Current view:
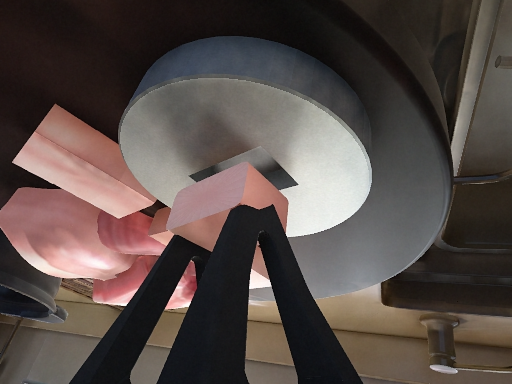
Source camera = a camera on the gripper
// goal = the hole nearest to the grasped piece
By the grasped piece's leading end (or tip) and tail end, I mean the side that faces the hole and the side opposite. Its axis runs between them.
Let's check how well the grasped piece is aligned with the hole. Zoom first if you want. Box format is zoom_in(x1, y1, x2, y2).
zoom_in(150, 100, 340, 290)
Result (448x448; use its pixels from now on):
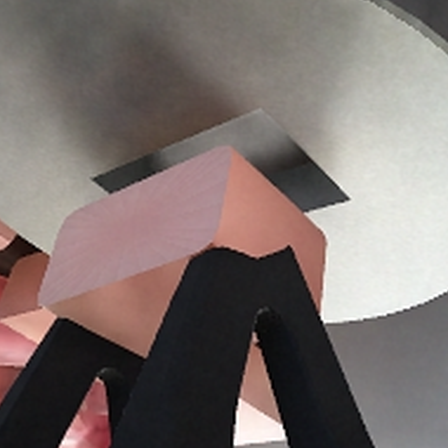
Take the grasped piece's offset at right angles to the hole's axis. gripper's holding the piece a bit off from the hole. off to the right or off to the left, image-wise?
to the left
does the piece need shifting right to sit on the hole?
yes
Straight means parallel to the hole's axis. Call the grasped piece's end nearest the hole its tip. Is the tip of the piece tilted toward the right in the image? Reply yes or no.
no
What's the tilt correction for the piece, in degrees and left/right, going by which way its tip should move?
2° right
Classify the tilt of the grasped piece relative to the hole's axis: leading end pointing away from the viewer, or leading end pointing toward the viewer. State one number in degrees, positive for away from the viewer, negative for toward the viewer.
2
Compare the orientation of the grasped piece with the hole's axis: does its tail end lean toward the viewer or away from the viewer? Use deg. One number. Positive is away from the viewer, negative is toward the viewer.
-2
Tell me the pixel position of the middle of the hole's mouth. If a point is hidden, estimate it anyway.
(215, 187)
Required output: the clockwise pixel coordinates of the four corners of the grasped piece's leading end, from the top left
(63, 211), (233, 140), (325, 227), (159, 280)
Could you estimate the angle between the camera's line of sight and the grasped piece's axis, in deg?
56 deg
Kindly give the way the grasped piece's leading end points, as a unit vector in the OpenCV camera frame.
[0.13, -0.81, 0.58]
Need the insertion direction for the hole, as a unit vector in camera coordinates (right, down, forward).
[0.17, -0.82, 0.55]
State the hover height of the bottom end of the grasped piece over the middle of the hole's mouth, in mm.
7.5 mm
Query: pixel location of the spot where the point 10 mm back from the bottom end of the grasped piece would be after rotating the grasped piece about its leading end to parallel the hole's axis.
(178, 269)
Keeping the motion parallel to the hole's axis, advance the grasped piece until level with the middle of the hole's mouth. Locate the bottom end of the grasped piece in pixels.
(200, 183)
